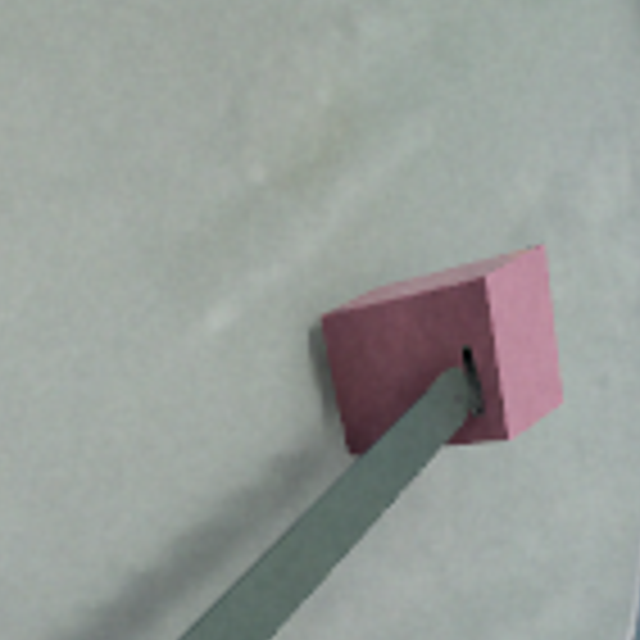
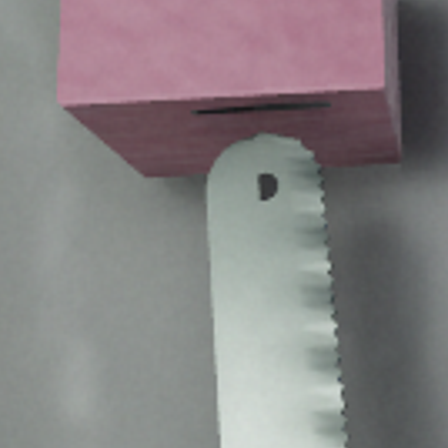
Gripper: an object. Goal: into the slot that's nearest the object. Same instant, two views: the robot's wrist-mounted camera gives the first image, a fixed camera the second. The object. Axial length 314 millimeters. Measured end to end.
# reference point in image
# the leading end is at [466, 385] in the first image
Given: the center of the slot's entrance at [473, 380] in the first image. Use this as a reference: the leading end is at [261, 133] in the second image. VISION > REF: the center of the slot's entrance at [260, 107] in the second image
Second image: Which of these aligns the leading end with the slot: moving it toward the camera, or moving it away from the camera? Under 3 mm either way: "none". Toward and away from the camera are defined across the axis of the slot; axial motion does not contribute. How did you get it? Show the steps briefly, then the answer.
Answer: The second image: leading end at [261, 133], slot at [260, 107]
The first image: leading end at [466, 385], slot at [473, 380]
Let g be the gap along the axis, d the offset away from the second image's camera, and s the offset to the right in the second image
s ≈ 0.0 mm
In the second image it looks 2.6 mm out along the axis: 0.96 g + 0.27 d = 2.6
In the first image it looks 1.3 mm out along the axis: 0.5 g + 0.71 d + 0.49 s = 1.3
Solving: g = 2.7 mm, d = -0.1 mm
Final answer: none

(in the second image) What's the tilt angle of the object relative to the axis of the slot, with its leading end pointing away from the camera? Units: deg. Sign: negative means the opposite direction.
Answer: 8

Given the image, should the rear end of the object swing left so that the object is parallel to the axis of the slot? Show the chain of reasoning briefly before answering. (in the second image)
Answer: Leading end at [261, 133]
20 mm back along its center line: [276, 325]
If it were straight, that would be at [262, 331]
The difference has a component of 13.9 px right
At about 10.55 px/mm, that's 13.9 / 10.55 = 1.3 mm
Its rear end leans asin(1.3 / 20) = 4° that way, so its leading end points left
Final answer: Yes

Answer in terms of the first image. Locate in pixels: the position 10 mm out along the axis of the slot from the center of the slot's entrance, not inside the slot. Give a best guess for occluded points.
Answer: [447, 398]

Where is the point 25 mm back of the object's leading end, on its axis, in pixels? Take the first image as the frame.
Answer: [415, 439]

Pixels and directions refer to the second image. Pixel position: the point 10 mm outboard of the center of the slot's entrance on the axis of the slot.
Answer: [261, 203]

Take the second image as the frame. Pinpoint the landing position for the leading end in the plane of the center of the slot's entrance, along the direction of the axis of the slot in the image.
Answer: [261, 107]

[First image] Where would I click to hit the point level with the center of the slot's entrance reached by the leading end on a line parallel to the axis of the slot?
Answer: [474, 381]
